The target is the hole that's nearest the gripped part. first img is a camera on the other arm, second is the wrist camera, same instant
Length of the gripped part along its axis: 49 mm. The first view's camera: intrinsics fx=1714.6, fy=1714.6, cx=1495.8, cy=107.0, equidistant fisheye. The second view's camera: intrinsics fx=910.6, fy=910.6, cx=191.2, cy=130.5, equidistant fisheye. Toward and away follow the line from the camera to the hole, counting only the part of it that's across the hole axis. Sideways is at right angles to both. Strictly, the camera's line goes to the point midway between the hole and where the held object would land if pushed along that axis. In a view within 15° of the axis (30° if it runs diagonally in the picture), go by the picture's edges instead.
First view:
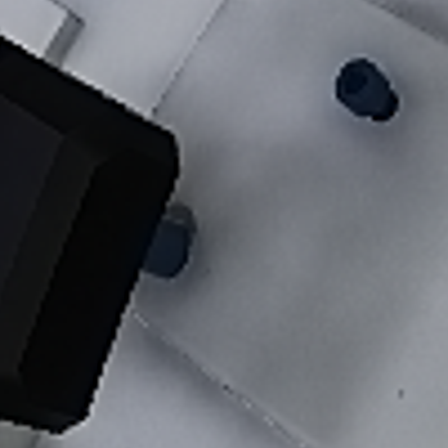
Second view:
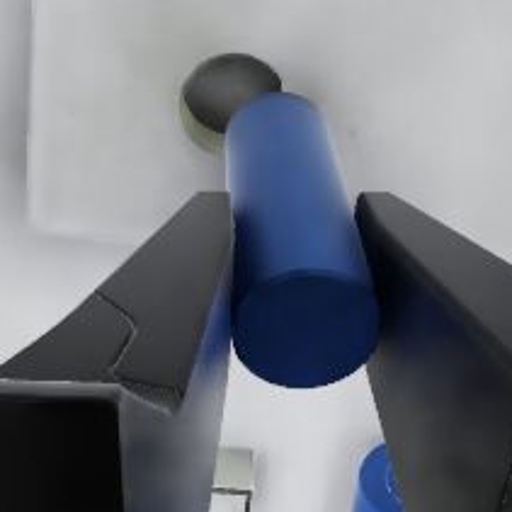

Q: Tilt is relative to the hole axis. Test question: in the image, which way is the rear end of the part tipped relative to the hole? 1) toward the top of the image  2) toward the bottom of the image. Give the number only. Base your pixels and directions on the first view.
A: 2
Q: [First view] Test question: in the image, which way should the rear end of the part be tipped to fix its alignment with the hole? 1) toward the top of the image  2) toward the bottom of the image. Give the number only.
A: 1
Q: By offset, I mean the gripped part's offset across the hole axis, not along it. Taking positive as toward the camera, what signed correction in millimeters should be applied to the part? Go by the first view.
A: -7 mm
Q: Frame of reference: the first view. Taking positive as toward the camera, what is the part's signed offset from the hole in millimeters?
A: +7 mm
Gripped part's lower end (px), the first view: [170, 249]
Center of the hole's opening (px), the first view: [171, 233]
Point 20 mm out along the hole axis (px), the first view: [127, 204]
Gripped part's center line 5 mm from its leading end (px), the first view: [158, 245]
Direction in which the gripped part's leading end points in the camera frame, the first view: [-0.01, 0.29, 0.96]
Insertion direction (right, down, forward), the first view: [-0.05, 0.42, 0.91]
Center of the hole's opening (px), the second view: [234, 106]
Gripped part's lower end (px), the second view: [277, 139]
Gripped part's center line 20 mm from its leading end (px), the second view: [287, 202]
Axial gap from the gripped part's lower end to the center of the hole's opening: 0.4 cm
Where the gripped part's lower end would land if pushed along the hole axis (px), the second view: [275, 131]
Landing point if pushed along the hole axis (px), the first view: [179, 255]
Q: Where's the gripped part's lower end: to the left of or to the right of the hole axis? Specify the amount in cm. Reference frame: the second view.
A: Right, 0.6 cm
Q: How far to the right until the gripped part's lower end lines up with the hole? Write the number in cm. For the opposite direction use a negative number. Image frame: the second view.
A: -0.6
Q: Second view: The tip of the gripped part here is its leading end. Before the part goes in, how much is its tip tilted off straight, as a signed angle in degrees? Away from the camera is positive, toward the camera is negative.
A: -8.1°
